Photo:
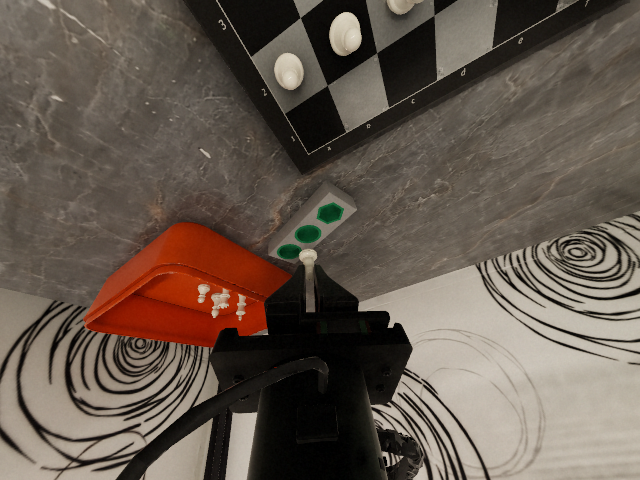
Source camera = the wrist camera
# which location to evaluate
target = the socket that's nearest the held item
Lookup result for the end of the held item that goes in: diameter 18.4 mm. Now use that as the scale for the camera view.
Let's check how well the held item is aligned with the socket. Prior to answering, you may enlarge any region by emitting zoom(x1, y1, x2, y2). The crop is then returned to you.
zoom(250, 220, 350, 320)
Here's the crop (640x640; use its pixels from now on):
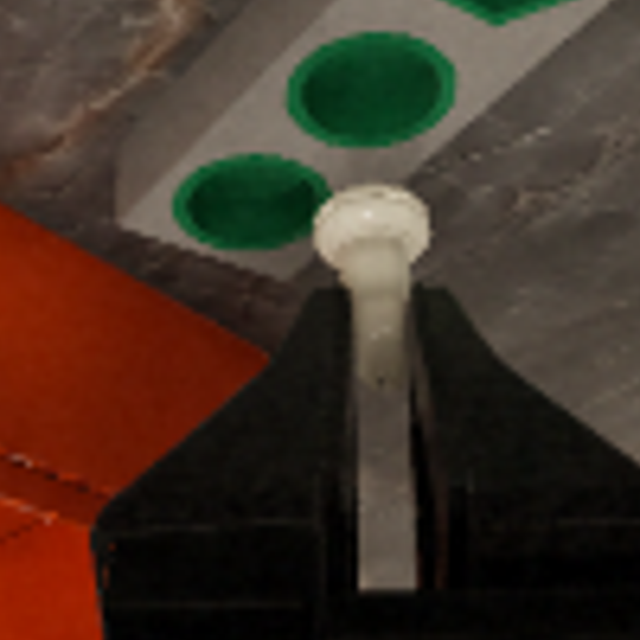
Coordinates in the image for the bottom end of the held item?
(370, 214)
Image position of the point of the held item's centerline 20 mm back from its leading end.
(380, 320)
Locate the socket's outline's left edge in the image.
(302, 101)
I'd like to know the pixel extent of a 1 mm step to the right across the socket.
5.9
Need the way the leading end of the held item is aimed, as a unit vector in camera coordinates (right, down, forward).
[-0.11, -0.77, 0.63]
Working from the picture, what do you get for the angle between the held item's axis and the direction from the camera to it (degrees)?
55
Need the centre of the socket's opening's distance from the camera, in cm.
22.5 cm
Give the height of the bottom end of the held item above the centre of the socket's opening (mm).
22
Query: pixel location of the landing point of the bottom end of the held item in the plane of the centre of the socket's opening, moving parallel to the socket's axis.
(358, 114)
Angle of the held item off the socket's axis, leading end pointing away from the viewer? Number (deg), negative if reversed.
-1
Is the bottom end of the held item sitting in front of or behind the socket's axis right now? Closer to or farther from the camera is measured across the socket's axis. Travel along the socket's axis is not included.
Behind
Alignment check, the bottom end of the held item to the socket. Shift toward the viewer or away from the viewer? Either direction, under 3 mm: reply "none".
Toward
